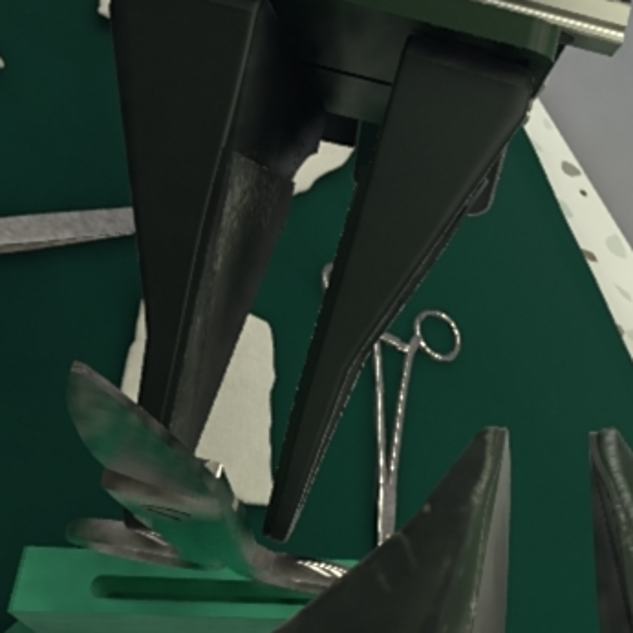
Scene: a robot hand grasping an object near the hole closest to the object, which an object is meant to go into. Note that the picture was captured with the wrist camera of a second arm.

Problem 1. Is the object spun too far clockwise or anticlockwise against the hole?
clockwise
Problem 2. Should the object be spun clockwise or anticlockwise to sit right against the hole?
anticlockwise
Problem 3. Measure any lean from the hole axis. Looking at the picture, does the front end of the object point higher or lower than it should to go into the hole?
higher
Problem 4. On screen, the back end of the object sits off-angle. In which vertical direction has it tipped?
Down
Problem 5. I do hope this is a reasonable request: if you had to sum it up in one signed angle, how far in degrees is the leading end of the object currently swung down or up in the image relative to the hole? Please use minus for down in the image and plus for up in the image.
+6°
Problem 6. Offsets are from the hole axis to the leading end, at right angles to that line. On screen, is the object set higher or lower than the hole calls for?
higher
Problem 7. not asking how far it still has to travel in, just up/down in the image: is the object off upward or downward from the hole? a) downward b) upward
b
